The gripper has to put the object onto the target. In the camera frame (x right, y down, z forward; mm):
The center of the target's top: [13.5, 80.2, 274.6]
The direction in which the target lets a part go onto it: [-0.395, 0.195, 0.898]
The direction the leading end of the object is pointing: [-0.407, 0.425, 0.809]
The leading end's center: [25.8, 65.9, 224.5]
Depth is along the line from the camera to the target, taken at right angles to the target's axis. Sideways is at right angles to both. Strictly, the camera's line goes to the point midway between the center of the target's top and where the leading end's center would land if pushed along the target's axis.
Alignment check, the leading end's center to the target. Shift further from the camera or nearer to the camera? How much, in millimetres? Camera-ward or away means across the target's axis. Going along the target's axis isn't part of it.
Further, 9.7 mm

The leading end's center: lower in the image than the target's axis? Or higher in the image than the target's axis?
Higher

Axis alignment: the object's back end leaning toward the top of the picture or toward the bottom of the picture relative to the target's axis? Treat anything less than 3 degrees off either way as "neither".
Up
